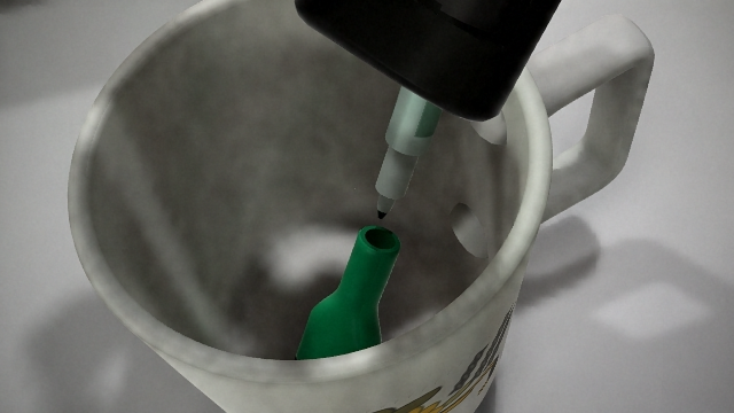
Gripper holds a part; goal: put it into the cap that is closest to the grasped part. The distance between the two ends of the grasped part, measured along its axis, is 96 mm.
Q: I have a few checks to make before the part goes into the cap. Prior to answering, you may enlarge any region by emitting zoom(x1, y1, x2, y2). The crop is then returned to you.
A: zoom(290, 120, 470, 300)
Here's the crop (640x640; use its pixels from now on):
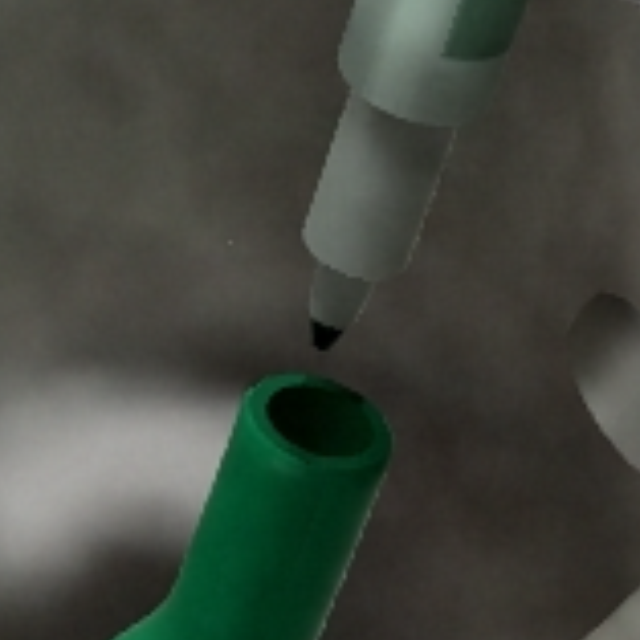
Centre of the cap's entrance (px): (320, 421)
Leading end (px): (319, 349)
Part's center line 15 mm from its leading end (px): (385, 162)
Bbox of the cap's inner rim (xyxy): [266, 385, 373, 458]
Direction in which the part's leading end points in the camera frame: [-0.26, 0.77, 0.57]
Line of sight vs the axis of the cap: 55 deg
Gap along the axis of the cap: 2.8 mm
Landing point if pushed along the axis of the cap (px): (307, 382)
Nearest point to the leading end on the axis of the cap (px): (333, 387)
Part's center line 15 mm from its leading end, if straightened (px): (389, 161)
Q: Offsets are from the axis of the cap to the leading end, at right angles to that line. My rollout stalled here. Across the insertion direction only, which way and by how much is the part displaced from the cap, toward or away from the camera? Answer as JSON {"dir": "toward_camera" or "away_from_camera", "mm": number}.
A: {"dir": "away_from_camera", "mm": 3.5}
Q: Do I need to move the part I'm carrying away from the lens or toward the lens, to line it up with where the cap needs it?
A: I need to move it toward the lens.
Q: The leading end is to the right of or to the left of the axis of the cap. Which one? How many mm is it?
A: 1.7 mm left
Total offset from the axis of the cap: 3.9 mm
